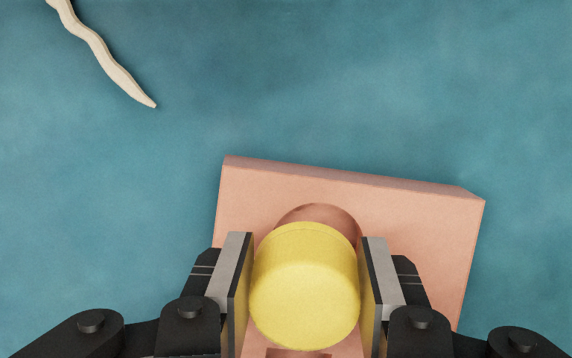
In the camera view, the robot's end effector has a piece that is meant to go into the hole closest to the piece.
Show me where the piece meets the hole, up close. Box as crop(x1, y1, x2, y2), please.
crop(170, 98, 430, 358)
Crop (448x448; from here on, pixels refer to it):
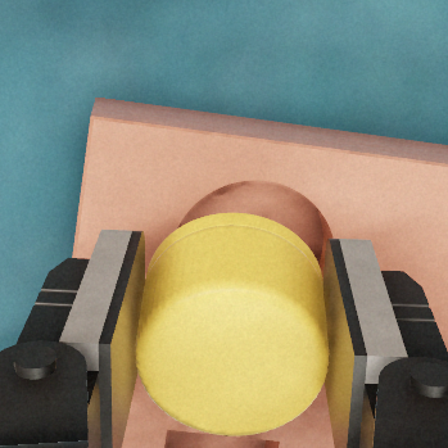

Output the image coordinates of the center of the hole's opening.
(253, 261)

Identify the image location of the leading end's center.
(234, 289)

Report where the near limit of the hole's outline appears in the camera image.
(227, 184)

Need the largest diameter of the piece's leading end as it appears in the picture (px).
178

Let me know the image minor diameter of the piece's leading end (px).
147

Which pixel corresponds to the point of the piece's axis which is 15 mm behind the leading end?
(231, 344)

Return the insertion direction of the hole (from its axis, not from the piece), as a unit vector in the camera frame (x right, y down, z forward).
[-0.07, -0.20, 0.98]

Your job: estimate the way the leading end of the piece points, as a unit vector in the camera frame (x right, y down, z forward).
[0.05, -0.43, 0.90]

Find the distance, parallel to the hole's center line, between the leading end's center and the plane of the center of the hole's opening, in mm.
15.6 mm

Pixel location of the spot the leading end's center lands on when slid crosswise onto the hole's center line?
(264, 291)

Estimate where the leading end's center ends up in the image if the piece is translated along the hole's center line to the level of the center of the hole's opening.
(225, 260)

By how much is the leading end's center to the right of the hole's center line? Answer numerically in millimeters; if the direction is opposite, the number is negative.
-4.8

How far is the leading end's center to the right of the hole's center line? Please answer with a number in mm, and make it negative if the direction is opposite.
-4.8

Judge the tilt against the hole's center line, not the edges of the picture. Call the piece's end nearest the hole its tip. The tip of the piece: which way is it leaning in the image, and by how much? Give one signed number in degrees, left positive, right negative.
-11°

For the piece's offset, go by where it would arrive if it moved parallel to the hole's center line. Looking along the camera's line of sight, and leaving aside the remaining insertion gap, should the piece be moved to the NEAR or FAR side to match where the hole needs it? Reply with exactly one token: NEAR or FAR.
FAR

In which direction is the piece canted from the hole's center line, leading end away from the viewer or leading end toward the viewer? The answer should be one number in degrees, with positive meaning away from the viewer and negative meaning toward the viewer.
-12

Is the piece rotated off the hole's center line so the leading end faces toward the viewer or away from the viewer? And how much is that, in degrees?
12° toward
